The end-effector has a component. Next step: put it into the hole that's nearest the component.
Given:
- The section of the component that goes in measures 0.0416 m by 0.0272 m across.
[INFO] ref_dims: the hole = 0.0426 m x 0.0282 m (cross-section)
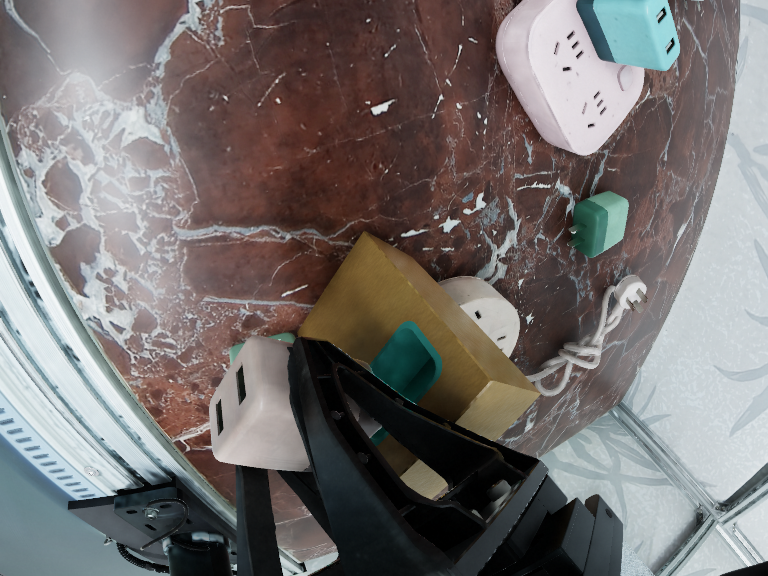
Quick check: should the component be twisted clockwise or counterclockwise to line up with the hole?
counterclockwise
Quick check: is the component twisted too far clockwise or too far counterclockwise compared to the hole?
clockwise
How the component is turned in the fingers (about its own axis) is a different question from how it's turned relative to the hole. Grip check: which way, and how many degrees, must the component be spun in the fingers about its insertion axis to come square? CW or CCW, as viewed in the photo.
CCW 1.9°
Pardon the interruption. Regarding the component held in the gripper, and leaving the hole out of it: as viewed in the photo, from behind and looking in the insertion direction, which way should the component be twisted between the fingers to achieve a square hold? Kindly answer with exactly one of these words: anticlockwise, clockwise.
anticlockwise
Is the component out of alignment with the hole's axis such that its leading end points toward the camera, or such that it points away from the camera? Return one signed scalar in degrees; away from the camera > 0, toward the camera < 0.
1.2
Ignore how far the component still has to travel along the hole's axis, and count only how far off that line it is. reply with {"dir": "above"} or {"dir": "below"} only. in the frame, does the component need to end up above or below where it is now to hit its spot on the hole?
{"dir": "above"}
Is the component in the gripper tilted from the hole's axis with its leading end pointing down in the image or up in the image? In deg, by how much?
Up, 1.2°
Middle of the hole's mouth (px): (389,384)
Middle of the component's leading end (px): (380,422)
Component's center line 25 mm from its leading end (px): (327,416)
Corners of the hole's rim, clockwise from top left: (406,322), (441,369), (373,445), (349,395)
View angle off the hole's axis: 47.6°
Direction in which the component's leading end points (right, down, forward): [0.72, 0.32, 0.62]
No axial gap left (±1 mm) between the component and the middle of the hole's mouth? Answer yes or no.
Yes
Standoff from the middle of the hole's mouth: 0.2 mm
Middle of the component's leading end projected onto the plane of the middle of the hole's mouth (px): (380,422)
